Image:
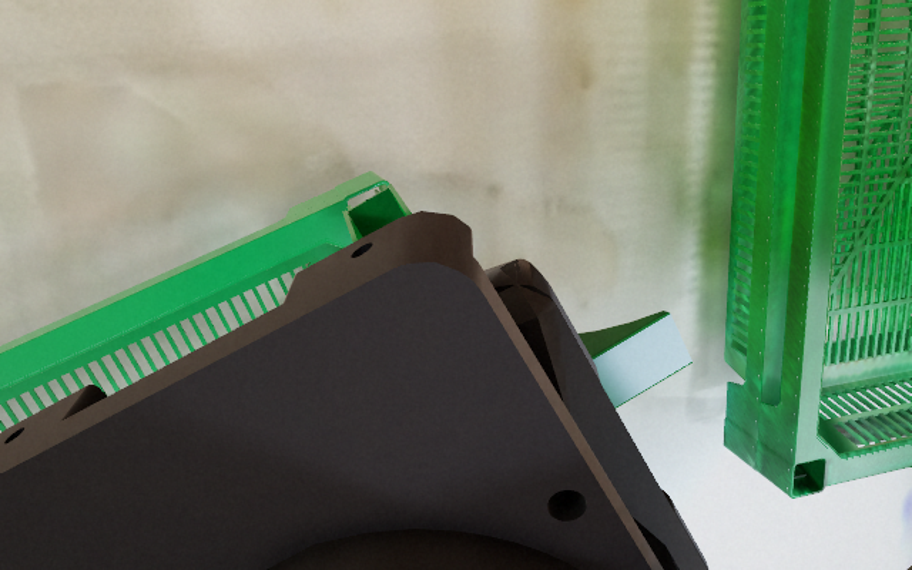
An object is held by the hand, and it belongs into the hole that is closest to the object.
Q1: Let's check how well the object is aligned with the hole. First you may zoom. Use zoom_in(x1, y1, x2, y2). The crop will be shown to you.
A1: zoom_in(310, 150, 460, 300)
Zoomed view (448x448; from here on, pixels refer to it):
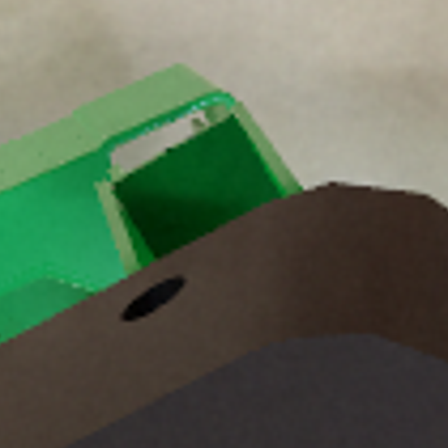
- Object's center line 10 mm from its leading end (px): [209, 210]
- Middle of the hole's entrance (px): [190, 183]

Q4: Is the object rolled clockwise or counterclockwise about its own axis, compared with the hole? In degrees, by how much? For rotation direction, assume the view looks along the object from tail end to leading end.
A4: 7.2 degrees counterclockwise

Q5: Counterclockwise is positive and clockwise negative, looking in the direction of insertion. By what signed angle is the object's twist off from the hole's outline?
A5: +7.2°

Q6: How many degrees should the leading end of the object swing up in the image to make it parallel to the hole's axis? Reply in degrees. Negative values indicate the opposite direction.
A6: -2.2

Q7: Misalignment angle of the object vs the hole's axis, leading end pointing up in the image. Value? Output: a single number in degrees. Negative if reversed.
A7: +2.2

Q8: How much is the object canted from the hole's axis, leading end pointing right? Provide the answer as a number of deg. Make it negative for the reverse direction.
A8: +4.3

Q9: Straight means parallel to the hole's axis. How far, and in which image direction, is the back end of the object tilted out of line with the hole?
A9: 4.3° to the left
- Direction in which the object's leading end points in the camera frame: [-0.21, -0.31, 0.93]
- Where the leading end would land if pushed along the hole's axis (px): [172, 165]
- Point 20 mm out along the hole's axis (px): [223, 214]
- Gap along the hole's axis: 1.7 cm
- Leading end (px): [198, 190]
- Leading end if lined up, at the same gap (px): [217, 209]

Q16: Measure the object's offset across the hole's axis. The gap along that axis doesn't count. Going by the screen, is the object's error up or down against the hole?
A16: The error is up on the screen.

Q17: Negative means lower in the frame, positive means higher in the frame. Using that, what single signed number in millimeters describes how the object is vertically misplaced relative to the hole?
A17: +2 mm
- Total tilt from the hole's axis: 4.9 degrees
